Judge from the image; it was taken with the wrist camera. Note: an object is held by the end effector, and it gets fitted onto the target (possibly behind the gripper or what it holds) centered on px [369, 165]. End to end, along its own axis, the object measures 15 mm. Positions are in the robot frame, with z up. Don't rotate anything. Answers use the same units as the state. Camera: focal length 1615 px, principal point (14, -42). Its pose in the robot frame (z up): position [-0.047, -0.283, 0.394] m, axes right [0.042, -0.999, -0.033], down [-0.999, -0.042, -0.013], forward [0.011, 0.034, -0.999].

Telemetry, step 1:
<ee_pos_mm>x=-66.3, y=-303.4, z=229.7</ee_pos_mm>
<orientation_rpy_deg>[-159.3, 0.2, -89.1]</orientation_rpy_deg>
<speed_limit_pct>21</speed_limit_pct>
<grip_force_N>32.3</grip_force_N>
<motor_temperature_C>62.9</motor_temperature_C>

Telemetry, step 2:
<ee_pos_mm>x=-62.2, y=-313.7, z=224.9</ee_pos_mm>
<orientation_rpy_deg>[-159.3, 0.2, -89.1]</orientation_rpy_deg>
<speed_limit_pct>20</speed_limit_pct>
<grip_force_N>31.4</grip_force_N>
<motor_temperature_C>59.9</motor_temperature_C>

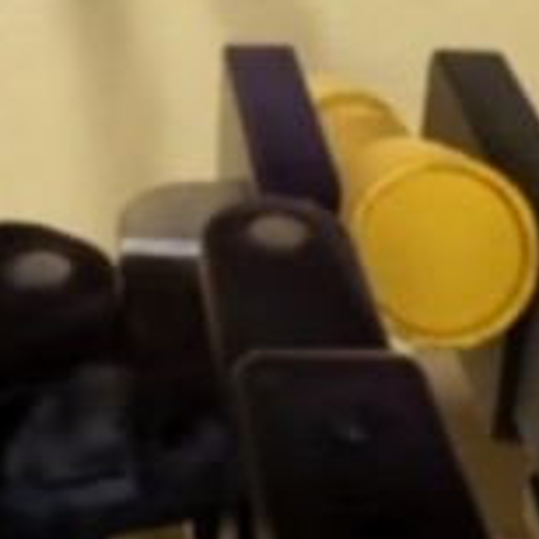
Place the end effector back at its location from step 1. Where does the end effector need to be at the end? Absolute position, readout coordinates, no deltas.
x=-66.3, y=-303.4, z=229.7
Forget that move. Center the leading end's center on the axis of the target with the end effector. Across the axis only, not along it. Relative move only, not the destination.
x=0.8, y=-4.4, z=0.0
